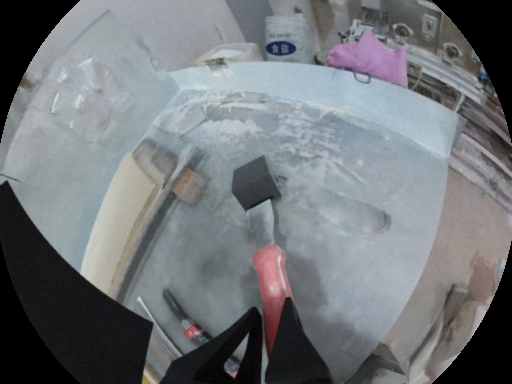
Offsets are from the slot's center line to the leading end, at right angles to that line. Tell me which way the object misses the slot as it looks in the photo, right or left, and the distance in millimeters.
Left, 4 millimeters
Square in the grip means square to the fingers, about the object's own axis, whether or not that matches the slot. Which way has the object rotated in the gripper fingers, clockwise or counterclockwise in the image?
Counterclockwise
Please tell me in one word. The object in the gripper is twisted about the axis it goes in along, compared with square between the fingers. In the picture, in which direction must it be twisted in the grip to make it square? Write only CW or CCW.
CW
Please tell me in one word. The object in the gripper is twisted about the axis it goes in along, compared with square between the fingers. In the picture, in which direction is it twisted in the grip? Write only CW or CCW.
CCW
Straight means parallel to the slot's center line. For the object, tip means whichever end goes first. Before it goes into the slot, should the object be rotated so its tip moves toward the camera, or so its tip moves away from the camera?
It should be rotated so its tip moves away from the camera.
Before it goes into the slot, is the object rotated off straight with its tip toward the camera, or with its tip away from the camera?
It's rotated with its tip toward the camera.
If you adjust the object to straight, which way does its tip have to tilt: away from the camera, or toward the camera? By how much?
Away from the camera, 9.7 degrees
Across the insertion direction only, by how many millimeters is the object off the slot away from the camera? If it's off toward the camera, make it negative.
-6 mm
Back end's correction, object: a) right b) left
b
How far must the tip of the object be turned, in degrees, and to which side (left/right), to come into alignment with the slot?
2.0 degrees, right
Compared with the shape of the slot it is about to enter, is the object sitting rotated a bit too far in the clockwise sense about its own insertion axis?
No
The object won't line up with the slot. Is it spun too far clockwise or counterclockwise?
It's spun 7.2° too far counterclockwise.
